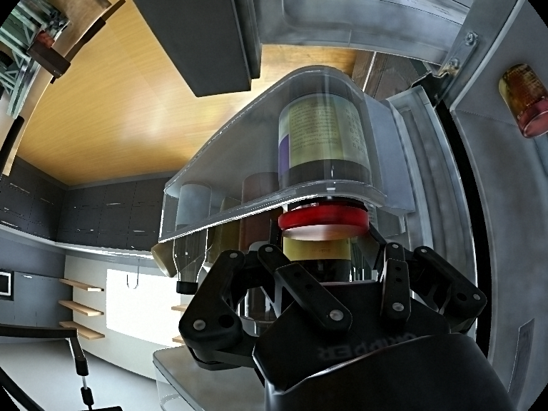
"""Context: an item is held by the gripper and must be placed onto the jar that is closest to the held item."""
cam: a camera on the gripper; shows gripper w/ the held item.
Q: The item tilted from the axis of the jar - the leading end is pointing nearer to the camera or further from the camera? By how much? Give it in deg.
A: 0.0°
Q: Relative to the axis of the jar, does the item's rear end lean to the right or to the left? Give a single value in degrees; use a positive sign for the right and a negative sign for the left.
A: -1.1
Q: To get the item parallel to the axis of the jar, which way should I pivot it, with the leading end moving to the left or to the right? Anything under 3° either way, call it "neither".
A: neither
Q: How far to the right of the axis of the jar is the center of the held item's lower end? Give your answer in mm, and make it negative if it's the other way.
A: -3.1
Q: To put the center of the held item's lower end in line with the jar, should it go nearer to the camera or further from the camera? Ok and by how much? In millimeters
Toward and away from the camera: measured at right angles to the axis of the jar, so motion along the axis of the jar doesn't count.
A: Unclear from this view: somewhere between 11.0 mm nearer and 1.0 mm further. I'd look again from closer, or from another side.
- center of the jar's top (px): (327, 215)
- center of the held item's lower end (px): (323, 218)
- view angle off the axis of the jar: 75.1°
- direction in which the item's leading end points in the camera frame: [0.02, -0.95, 0.30]
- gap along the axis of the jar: 1.7 mm
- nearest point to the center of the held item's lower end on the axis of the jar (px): (327, 217)
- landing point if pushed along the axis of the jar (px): (323, 216)
